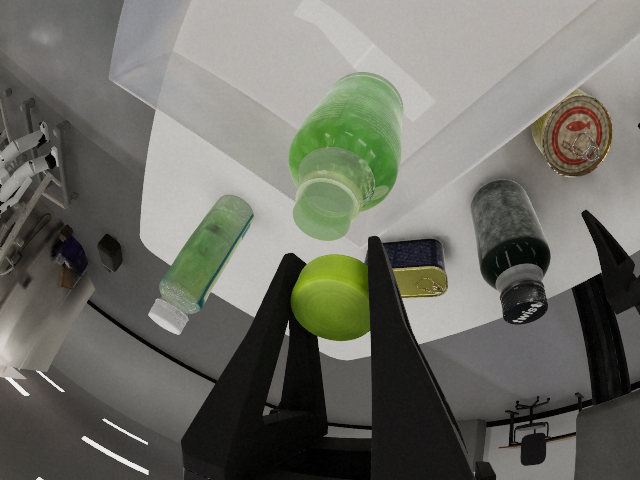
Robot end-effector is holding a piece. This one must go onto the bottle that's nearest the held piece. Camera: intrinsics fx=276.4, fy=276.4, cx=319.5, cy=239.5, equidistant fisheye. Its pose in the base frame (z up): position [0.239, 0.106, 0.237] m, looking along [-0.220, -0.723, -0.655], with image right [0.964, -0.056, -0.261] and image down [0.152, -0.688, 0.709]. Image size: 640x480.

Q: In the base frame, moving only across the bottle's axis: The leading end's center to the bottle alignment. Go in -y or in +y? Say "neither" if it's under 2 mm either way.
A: +y

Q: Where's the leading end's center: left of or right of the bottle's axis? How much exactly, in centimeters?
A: right, 1.54 cm

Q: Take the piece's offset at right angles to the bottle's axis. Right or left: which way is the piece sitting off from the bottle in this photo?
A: right

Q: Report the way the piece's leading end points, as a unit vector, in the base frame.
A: [-0.03, -0.32, -0.95]

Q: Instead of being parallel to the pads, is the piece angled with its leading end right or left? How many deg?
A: right, 1 degree

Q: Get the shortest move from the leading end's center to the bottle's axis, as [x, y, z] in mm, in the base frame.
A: [-15.1, 2.9, 0.0]

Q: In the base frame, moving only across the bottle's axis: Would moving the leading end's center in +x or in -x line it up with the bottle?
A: -x

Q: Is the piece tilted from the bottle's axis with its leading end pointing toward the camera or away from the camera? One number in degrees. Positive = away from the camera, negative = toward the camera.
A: 18

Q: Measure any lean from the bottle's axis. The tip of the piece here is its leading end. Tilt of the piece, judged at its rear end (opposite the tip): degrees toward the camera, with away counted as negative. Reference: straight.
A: 18°
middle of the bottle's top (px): (320, 220)
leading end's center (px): (339, 290)
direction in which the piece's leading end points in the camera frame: [0.24, -0.46, 0.86]
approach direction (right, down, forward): [0.26, -0.71, 0.65]
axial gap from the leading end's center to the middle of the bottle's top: 3.14 cm
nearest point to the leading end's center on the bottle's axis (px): (297, 278)
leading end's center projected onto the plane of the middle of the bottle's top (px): (355, 230)
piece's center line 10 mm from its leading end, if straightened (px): (332, 314)
